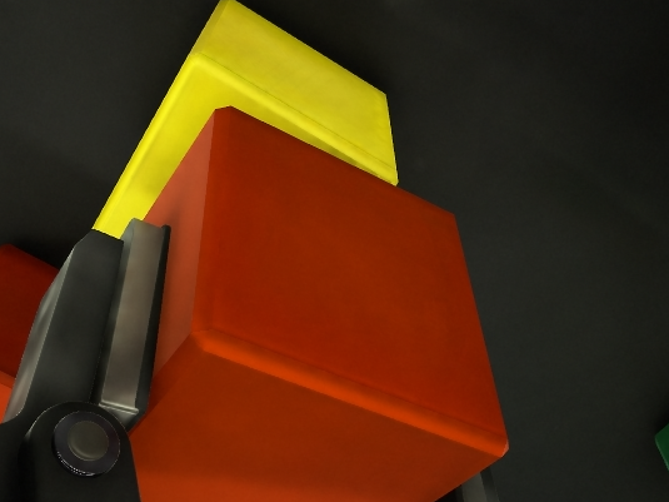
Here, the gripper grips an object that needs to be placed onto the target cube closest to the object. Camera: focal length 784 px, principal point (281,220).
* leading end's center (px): (275,244)
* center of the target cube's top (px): (239,210)
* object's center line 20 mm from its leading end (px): (274,325)
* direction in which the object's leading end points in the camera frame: [0.00, -0.68, 0.73]
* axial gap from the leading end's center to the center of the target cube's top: 1.6 cm
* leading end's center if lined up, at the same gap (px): (229,249)

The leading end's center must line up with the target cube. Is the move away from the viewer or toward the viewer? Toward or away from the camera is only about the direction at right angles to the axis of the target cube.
away

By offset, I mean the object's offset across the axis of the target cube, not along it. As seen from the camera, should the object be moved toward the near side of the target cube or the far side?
far

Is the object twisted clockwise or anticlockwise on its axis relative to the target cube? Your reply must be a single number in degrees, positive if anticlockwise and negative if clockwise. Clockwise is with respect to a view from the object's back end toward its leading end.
0

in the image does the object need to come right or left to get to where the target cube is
left

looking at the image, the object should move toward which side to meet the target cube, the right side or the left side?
the left side

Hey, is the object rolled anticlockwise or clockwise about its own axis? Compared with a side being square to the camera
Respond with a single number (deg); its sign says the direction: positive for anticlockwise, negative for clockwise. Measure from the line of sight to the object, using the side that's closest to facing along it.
-30

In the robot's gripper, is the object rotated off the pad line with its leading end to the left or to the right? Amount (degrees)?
left, 1 degree

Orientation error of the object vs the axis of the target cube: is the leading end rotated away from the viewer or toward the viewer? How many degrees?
toward, 13 degrees

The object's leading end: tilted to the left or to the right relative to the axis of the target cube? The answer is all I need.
left
